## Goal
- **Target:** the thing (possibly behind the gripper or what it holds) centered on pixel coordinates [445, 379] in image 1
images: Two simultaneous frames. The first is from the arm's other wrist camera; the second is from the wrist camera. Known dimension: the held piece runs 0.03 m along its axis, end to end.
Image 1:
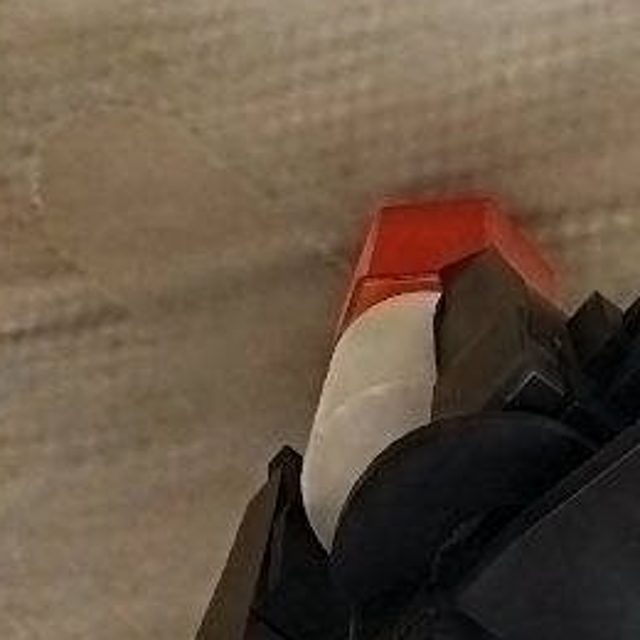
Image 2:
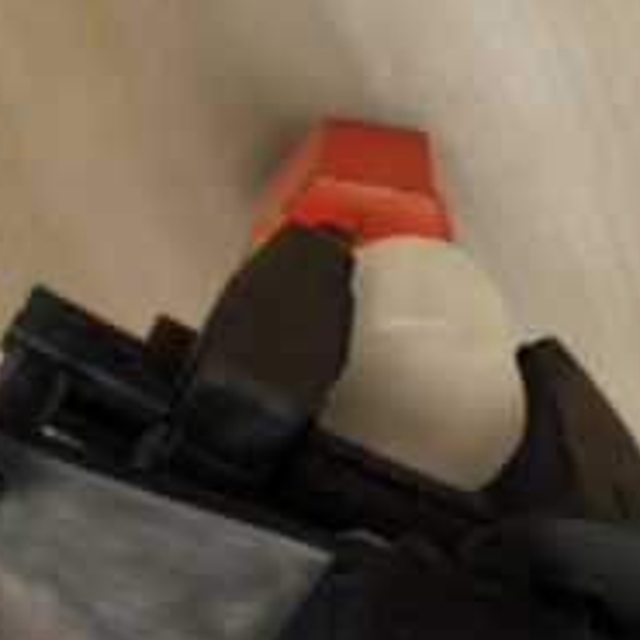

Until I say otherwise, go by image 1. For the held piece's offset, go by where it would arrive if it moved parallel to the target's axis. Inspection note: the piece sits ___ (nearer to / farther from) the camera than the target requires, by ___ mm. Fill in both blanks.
Nearer to, 8.7 mm

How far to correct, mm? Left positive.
-2.3 mm

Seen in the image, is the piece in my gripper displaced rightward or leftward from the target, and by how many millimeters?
Leftward, 2.3 mm

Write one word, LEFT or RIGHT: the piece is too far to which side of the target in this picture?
LEFT
